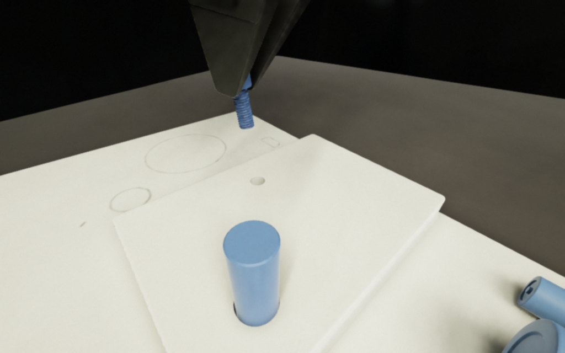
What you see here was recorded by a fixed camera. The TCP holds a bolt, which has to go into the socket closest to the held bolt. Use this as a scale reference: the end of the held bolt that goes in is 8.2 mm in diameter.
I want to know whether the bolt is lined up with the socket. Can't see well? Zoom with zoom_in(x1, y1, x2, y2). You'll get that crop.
zoom_in(190, 50, 330, 190)
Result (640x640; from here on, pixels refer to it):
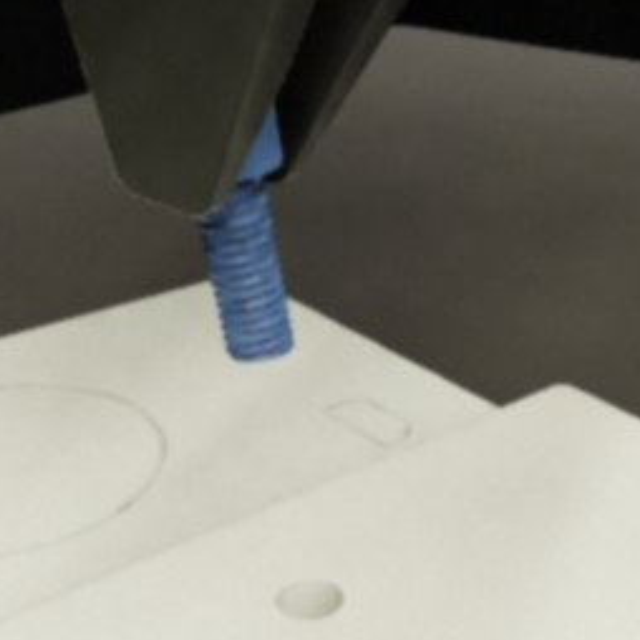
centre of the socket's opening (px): (309, 597)
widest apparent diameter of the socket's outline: 67 px
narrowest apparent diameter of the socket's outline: 40 px
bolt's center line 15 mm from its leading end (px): (234, 220)
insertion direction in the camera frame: [-0.02, 0.80, 0.60]
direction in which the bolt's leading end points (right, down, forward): [0.11, 0.83, 0.55]
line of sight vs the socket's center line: 52.4 deg
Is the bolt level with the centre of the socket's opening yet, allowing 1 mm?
no
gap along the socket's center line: 34.2 mm
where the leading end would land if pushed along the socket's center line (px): (277, 580)
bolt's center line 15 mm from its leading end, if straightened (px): (251, 222)
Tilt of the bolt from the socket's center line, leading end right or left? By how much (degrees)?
right, 7.0 deg
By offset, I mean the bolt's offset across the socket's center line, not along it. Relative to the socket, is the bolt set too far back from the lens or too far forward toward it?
Too far back from the lens, 4.3 mm.
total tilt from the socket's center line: 8.0 deg
